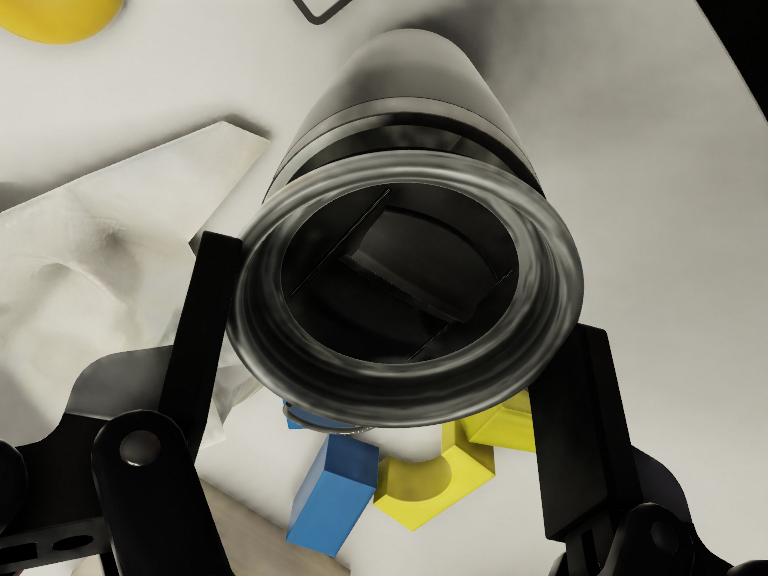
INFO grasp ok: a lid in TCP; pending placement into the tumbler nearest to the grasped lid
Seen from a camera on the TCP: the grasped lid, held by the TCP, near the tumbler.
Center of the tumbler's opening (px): (403, 261)
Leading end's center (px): (399, 278)
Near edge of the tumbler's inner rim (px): (408, 124)
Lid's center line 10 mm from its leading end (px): (402, 311)
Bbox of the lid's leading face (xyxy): [245, 142, 553, 380]
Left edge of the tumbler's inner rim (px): (265, 256)
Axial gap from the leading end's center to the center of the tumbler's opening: 18.3 mm
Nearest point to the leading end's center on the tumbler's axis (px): (402, 301)
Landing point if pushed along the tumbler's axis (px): (401, 240)
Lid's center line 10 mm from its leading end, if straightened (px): (399, 303)
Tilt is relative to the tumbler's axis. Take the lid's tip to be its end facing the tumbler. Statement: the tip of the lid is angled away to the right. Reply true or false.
false
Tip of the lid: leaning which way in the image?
Left
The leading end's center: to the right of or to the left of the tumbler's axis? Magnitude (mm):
Left, 0.7 mm
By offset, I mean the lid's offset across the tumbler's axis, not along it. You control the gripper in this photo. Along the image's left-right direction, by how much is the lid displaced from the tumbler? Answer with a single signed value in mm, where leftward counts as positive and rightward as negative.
+0.7 mm
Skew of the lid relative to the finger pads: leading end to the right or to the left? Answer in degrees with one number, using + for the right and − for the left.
-0.1
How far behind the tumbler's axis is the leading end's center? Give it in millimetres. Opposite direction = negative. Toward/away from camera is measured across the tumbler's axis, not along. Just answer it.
-5.4
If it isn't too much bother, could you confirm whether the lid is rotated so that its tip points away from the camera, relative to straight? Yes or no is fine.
No
